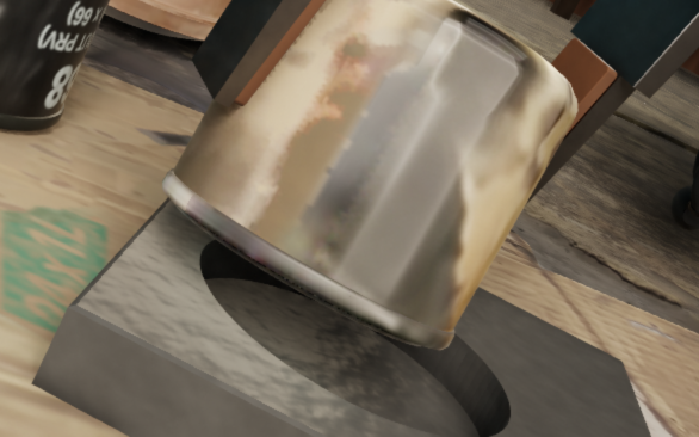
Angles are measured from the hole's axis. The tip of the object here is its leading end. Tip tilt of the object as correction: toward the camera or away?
As correction, the tip should be tilted 12° away from the camera.

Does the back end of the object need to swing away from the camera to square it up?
No

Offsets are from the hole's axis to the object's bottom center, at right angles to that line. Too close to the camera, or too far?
Too close.

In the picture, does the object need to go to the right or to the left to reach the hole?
It needs to go to the right.

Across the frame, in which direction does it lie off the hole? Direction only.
left
